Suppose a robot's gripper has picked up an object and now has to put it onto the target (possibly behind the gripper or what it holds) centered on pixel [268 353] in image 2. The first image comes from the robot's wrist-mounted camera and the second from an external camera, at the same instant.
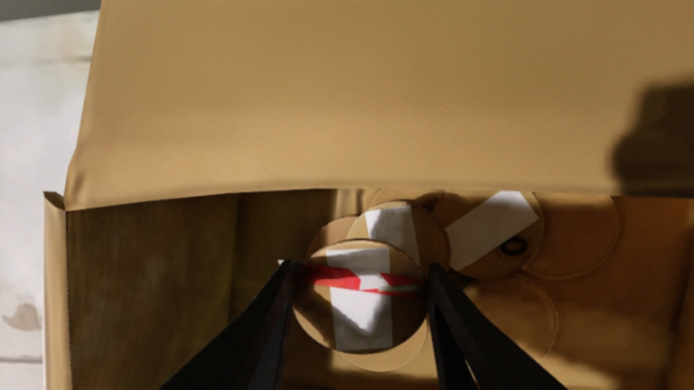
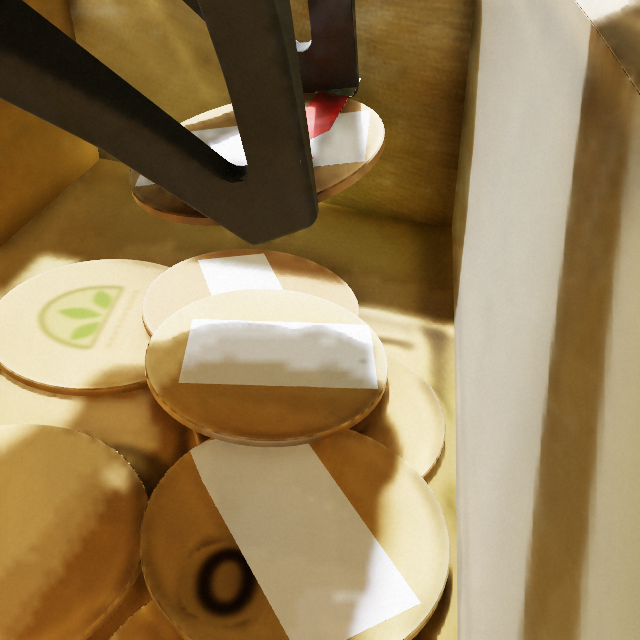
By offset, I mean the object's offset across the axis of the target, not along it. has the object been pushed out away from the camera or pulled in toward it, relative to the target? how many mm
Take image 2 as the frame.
pushed out away from the camera, 17.0 mm
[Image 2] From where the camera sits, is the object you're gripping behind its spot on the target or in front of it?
Behind
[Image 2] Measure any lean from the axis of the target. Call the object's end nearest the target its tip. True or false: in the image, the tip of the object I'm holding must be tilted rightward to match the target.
False
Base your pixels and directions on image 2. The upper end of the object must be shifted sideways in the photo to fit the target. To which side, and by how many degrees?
Right, 14°
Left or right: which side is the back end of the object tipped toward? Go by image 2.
Left
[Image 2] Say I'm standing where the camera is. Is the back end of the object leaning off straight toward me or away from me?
Toward
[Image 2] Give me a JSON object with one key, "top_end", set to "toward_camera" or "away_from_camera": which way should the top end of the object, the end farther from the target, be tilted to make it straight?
{"top_end": "away_from_camera"}
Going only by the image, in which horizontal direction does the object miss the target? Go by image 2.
Leftward
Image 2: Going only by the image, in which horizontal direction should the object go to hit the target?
Rightward
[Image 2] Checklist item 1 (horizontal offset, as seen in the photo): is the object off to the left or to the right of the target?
Left
